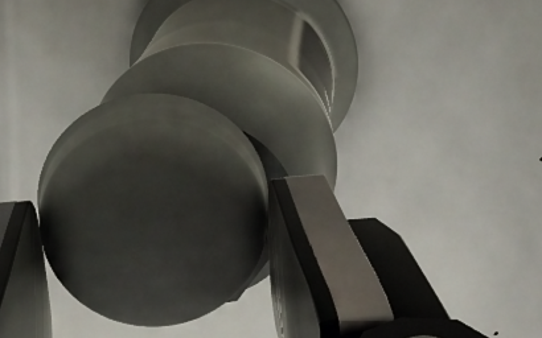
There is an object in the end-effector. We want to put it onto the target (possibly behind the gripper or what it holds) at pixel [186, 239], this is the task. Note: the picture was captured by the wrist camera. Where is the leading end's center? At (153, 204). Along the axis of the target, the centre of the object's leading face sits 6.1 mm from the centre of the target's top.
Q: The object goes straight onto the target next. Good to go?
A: No. Tilt the object's rear end 10° left and 7° farther from the camera, pivoting on its leading end. Shift the object 5.8 mm right and 7.2 mm farther from the camera. Then guide it straight on.
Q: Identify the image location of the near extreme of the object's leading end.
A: (187, 98)
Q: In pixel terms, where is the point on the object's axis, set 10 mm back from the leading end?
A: (153, 239)
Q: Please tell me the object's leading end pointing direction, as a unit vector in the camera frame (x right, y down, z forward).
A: [-0.03, -0.47, 0.88]
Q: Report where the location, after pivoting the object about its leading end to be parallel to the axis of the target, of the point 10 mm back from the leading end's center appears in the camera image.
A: (137, 243)
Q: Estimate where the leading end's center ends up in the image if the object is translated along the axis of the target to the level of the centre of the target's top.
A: (162, 182)
